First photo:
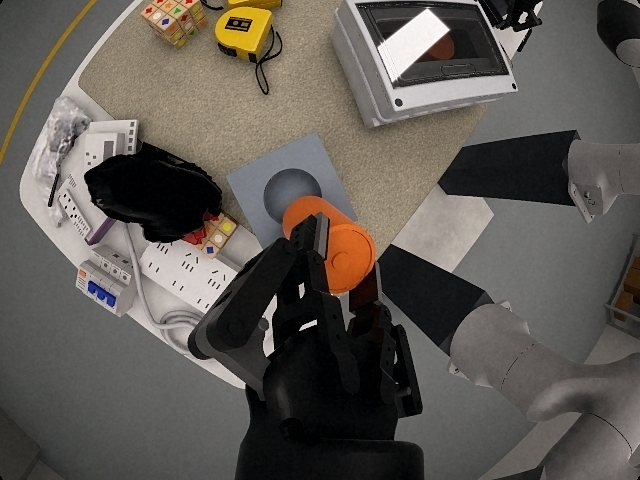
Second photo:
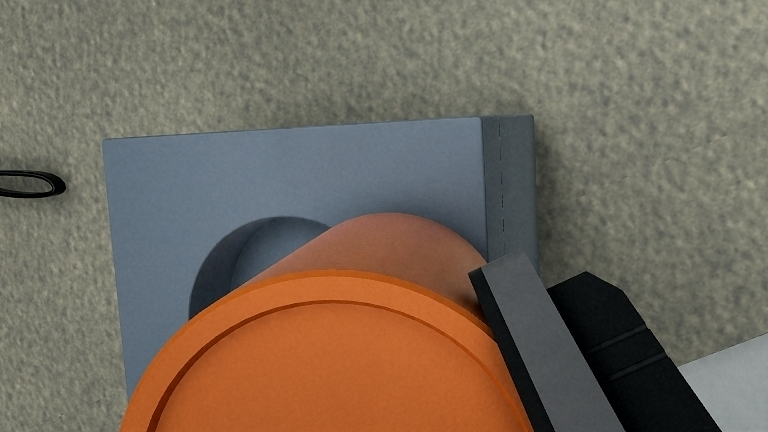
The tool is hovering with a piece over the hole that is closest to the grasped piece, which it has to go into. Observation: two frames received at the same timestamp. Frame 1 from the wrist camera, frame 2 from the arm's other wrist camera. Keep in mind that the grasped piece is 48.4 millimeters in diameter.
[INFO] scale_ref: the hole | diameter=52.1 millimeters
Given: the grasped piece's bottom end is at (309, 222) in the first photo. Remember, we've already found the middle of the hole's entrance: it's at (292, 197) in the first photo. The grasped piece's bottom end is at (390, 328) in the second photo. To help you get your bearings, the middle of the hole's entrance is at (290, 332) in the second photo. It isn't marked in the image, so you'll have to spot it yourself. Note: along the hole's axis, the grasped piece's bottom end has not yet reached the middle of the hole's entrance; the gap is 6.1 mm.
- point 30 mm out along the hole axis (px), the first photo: (294, 198)
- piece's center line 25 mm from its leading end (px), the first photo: (317, 231)
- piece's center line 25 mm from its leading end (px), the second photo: (380, 360)
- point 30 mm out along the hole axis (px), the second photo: (222, 374)
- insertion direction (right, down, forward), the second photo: [0.31, -0.13, 0.94]
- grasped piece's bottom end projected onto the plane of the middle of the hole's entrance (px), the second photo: (398, 321)
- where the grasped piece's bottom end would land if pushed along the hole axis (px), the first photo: (308, 221)

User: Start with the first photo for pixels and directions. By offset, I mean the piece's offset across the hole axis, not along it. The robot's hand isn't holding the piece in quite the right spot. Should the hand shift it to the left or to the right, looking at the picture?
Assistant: It should shift it to the left.

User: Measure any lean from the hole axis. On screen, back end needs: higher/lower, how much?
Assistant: Higher, 11.3°

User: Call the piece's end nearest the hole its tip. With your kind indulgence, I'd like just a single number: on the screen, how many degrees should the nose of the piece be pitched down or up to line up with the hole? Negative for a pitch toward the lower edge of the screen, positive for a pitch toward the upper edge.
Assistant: -11.3°

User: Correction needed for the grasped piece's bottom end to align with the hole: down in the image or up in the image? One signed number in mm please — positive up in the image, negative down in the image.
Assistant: 21.9

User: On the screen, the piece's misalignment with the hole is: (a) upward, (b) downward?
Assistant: (b) downward

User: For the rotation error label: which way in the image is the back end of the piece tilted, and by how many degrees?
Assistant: Right, 8.2°

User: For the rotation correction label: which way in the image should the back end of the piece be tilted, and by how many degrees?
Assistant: Left, 8.2°

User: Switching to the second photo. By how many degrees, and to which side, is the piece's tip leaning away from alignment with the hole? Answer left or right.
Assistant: 13.6 degrees, left
